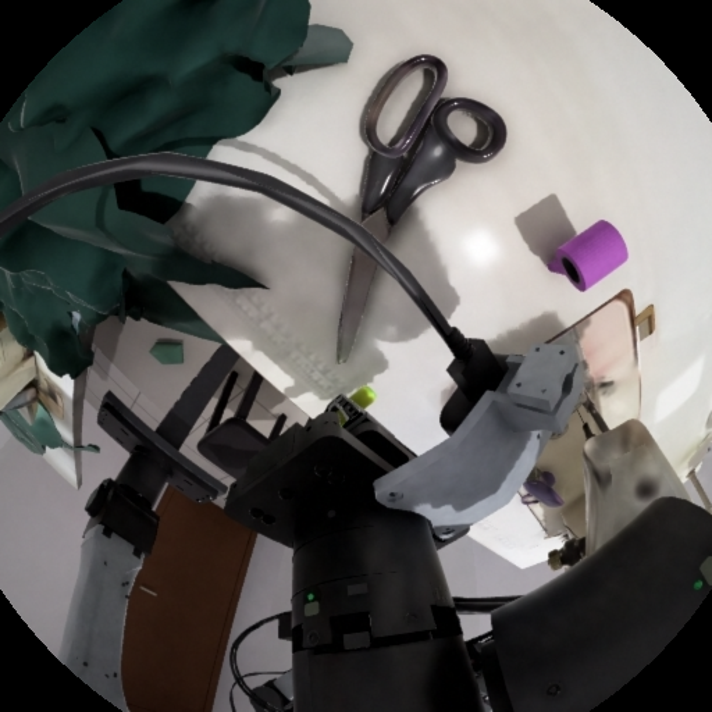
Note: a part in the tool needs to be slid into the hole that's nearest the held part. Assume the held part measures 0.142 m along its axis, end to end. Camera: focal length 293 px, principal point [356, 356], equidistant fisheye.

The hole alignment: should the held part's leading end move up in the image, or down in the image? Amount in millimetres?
2.3 mm down
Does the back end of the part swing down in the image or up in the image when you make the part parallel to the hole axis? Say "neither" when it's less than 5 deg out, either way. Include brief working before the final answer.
Leading end at [373, 390]
20 mm back along its center line: [350, 408]
If it were straight, that would be at [349, 403]
The difference has a component of 4.6 px down in the image
At about 1.48 px/mm, that's 4.6 / 1.48 = 3.1 mm
Its back end leans asin(3.1 / 20) = 9° that way, so its leading end points up in the image
Answer: Up
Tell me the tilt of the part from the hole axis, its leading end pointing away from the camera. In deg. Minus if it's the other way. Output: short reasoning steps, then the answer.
If it were straight, the part would be seen about 115° from end-on
It's seen about 105° from end-on
Its back end leans 115 - 105 = 10° closer to the camera, so its leading end points farther from the camera
Answer: 10
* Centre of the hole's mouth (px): [570, 270]
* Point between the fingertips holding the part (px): [344, 406]
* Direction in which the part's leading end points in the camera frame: [0.73, -0.64, -0.22]
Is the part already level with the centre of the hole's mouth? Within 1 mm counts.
No
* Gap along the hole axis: 141.4 mm
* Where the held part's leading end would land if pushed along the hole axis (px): [566, 268]
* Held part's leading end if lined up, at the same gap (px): [372, 394]
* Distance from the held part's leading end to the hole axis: 5.2 mm
